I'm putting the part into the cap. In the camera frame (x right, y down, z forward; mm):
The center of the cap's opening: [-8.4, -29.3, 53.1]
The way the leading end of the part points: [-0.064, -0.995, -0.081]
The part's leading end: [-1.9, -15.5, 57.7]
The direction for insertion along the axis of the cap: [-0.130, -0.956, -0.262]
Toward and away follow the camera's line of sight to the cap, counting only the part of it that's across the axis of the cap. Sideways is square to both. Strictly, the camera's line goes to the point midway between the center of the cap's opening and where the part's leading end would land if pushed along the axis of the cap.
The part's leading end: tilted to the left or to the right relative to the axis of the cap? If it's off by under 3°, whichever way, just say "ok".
Right
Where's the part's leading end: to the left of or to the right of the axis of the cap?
Right
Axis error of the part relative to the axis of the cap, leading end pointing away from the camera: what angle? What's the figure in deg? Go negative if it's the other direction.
10.4
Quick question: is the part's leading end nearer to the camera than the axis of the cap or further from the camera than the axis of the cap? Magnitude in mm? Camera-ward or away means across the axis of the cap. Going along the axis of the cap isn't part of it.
0 mm
